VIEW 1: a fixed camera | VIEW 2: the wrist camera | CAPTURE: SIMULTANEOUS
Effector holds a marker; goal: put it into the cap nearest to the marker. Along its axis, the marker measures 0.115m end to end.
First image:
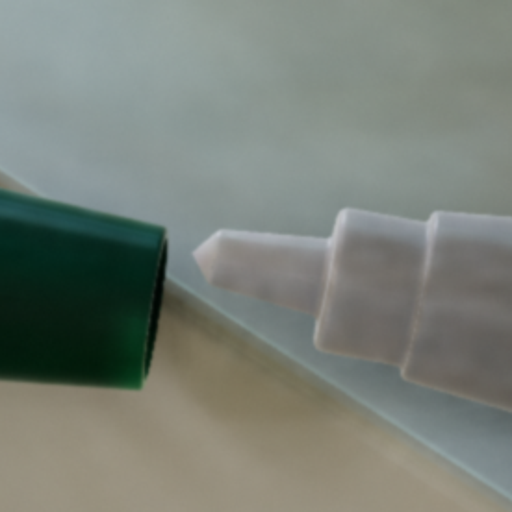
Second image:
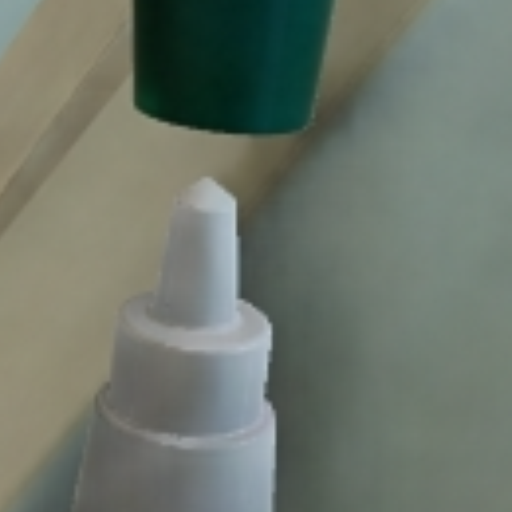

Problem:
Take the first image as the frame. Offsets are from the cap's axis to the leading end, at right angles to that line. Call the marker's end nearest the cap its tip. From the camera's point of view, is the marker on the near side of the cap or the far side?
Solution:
The near side.

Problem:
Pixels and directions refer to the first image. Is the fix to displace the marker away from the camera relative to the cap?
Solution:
Yes

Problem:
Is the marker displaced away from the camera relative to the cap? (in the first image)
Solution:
No

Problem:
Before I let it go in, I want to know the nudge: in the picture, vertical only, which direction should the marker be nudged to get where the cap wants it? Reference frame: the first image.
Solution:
Down

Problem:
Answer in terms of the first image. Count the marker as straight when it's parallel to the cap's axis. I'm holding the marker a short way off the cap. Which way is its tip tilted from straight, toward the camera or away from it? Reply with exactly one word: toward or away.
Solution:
toward

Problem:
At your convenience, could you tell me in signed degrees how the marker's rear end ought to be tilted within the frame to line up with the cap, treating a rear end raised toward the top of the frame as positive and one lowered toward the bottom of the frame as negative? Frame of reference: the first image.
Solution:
+2°
